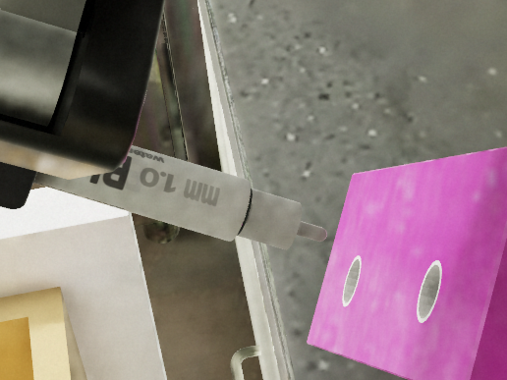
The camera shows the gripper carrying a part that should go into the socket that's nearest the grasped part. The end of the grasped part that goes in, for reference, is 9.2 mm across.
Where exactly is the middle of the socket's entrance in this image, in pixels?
(429, 291)
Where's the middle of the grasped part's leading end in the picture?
(326, 236)
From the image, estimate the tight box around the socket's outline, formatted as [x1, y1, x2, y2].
[418, 264, 439, 318]
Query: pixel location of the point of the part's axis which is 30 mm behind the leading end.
(177, 191)
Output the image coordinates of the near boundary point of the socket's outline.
(436, 293)
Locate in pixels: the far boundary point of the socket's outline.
(421, 289)
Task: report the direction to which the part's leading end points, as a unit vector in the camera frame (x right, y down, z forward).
[0.92, 0.29, 0.26]
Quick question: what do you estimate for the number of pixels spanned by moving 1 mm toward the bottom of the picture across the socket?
5.1
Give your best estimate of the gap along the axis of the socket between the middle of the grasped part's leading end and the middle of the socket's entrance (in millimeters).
24.8 mm
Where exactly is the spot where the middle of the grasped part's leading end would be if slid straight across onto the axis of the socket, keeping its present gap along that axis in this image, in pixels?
(311, 258)
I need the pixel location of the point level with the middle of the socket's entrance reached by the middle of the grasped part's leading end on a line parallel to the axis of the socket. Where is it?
(447, 271)
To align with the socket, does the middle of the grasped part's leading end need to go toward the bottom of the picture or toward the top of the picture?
Down
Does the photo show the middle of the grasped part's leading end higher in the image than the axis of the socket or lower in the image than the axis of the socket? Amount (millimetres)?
Higher, 4.8 mm
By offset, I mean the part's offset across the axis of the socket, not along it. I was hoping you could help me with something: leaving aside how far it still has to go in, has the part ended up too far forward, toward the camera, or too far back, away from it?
forward
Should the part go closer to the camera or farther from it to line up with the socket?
Farther
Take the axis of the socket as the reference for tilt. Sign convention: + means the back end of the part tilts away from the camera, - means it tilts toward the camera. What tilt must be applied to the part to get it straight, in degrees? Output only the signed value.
+4
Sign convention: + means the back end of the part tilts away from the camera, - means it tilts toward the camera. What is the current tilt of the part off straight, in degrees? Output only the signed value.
-4
